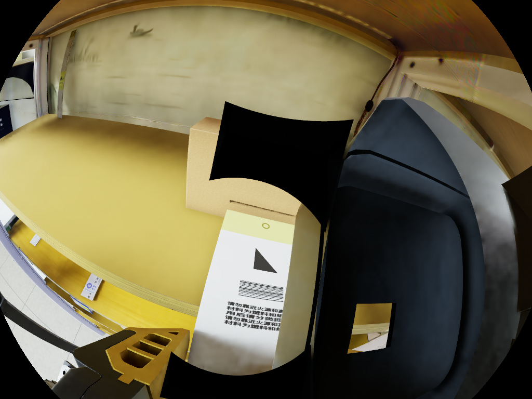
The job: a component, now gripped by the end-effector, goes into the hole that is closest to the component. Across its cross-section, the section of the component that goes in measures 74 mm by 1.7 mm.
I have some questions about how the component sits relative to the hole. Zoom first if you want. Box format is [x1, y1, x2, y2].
[140, 159, 380, 399]
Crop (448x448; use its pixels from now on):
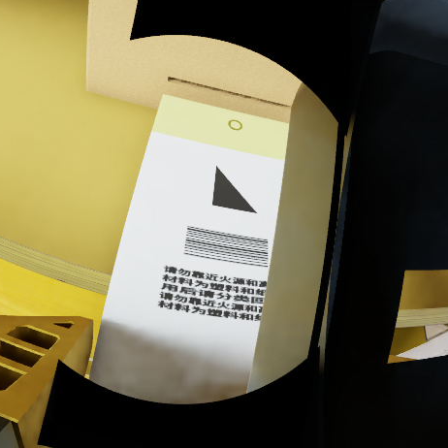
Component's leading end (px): (235, 112)
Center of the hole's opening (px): (237, 95)
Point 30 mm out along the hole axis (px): (233, 135)
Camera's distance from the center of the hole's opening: 19.7 cm
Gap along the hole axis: 16 mm
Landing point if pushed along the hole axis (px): (237, 92)
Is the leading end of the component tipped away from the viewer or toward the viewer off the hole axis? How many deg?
1° toward
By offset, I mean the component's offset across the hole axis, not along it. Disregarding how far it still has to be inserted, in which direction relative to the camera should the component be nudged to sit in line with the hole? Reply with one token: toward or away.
away
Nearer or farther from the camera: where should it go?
farther
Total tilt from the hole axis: 1°
